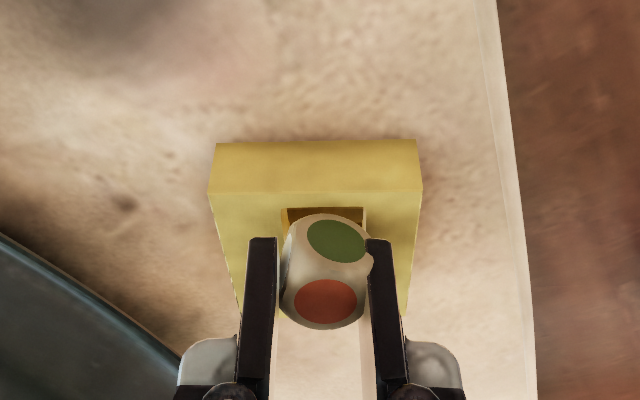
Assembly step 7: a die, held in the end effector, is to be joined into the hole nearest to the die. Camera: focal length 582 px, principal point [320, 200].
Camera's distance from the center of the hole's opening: 15.6 cm

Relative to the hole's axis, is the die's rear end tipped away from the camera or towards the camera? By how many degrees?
Towards, 12.3°

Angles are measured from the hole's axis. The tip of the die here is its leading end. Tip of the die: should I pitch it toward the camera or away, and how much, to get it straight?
Toward, 12.3°
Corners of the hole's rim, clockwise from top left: [279, 207], [366, 206], [364, 257], [286, 259]
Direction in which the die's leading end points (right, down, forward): [-0.01, -0.59, 0.81]
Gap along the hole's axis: 3 mm

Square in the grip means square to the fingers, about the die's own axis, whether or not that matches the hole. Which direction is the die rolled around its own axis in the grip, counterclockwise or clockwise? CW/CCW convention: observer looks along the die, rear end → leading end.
Clockwise

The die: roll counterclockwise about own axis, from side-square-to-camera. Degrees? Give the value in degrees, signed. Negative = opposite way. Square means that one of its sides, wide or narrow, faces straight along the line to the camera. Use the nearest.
-17.3
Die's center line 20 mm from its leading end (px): [325, 298]
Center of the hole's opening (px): [324, 234]
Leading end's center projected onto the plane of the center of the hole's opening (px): [323, 233]

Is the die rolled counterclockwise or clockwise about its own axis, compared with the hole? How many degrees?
Clockwise, 18.2°

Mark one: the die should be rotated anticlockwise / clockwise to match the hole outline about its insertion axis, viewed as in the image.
anticlockwise
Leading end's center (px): [323, 243]
